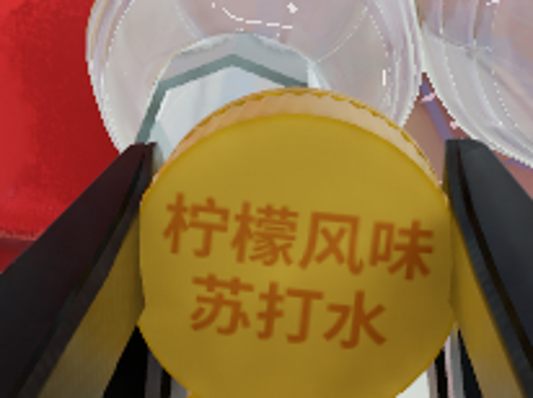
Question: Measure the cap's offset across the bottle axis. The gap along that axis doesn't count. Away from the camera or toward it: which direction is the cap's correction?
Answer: Toward the camera.
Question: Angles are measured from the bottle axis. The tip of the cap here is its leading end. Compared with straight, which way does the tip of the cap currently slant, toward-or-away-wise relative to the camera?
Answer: Away from the camera
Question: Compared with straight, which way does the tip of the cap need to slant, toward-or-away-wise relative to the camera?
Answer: Toward the camera
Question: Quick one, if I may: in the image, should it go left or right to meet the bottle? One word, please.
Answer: left
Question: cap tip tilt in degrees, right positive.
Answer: 2
